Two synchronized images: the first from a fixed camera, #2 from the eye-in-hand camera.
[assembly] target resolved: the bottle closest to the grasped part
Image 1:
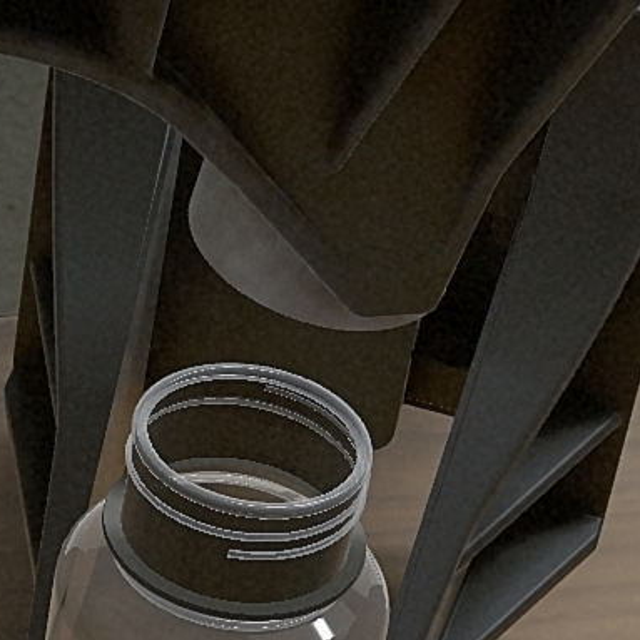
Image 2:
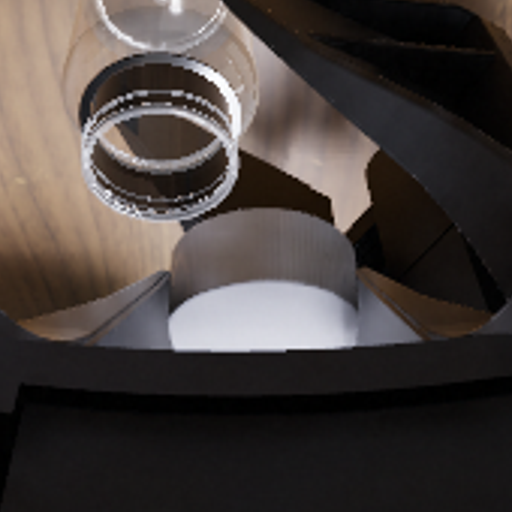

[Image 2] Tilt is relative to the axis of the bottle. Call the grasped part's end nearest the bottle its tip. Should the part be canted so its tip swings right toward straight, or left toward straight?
Left
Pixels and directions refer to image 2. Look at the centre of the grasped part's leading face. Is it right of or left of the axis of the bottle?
Right
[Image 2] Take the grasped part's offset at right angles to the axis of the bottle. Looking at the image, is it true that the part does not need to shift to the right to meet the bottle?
Yes
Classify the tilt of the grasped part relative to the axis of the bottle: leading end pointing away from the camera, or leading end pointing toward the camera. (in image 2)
Toward
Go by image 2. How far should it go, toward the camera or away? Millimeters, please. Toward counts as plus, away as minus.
+15 mm
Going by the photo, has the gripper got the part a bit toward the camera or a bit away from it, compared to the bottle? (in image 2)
A bit away from the camera, 15 mm.
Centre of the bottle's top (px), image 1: (253, 432)
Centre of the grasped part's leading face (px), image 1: (319, 243)
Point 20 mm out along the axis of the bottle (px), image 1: (277, 312)
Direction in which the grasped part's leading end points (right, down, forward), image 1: [-0.28, 0.73, 0.63]
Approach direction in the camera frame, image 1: [-0.17, 0.78, 0.60]
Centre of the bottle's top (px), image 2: (159, 169)
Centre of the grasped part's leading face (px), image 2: (266, 264)
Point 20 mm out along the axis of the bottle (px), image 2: (160, 237)
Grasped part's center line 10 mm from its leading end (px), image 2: (267, 303)
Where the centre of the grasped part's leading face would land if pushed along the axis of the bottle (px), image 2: (258, 212)
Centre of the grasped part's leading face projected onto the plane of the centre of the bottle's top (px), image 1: (300, 335)
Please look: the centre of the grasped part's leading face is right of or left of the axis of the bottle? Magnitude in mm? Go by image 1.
Right, 4 mm
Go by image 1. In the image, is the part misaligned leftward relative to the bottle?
No
